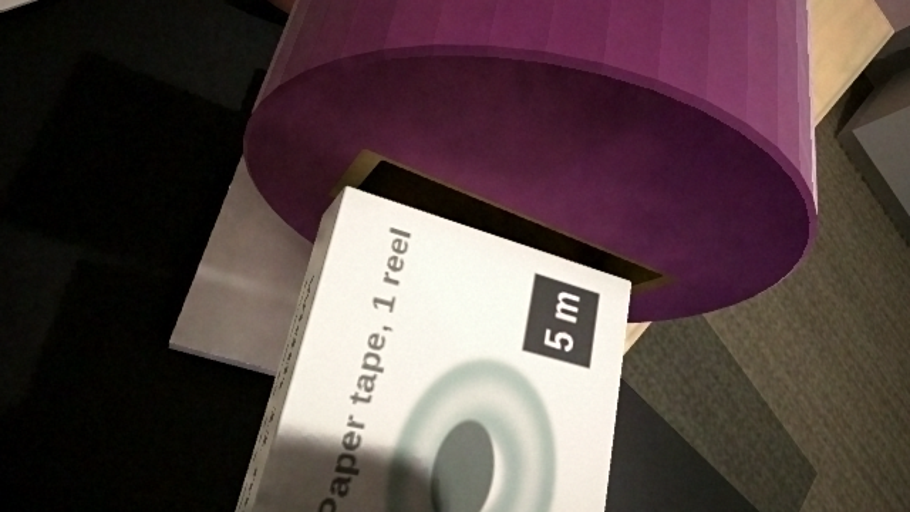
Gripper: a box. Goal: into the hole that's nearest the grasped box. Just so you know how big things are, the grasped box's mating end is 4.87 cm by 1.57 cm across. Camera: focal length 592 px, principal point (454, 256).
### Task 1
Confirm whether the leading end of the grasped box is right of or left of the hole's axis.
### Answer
Left
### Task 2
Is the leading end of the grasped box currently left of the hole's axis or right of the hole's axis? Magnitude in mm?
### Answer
4.3 mm left
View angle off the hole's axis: 66°
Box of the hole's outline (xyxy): [347, 158, 664, 296]
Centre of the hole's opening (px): (508, 238)
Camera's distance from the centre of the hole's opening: 9.4 cm
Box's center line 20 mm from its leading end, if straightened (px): (455, 367)
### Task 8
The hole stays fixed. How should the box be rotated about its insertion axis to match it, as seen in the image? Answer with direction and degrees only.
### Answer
clockwise 2 degrees
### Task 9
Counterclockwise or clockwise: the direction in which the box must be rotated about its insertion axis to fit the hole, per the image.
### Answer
clockwise
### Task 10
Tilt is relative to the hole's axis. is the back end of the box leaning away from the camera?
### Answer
yes
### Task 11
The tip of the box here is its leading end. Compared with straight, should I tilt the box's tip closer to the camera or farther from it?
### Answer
Farther from the camera.
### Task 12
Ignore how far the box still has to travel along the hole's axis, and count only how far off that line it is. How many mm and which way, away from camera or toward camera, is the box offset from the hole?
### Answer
1.8 mm away from the camera.
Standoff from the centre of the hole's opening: 1.5 mm
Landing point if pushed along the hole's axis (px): (481, 238)
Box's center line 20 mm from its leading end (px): (455, 369)
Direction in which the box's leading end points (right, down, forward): [0.20, -0.93, 0.30]
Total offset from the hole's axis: 4.6 mm
